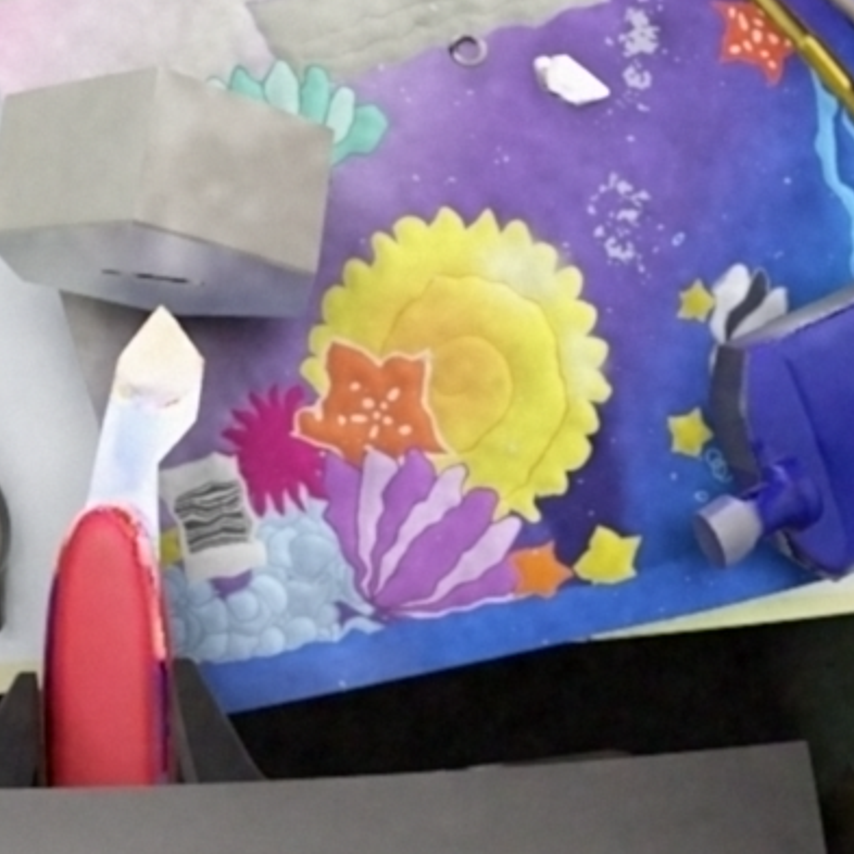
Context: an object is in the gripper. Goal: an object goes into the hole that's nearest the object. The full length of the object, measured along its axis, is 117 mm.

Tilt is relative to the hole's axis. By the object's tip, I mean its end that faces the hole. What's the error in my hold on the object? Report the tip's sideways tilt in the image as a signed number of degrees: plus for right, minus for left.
-5°
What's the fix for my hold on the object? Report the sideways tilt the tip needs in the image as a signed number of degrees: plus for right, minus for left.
5°
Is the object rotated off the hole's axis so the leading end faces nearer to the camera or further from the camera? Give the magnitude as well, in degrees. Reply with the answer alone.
Nearer, 9 deg
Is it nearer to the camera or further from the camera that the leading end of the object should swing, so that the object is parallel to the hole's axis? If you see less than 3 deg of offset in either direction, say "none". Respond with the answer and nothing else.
Further
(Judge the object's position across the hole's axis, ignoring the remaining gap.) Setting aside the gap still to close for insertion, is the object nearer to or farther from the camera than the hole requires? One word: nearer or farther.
farther
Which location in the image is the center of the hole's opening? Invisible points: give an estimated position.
(152, 276)
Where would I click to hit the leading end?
(162, 305)
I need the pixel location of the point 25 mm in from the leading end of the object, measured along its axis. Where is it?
(152, 466)
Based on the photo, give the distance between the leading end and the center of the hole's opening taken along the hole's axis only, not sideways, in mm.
3.1 mm
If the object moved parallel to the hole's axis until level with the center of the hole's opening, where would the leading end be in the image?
(165, 286)
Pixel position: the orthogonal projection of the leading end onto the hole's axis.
(149, 296)
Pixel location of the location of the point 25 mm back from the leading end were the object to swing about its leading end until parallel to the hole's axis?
(137, 465)
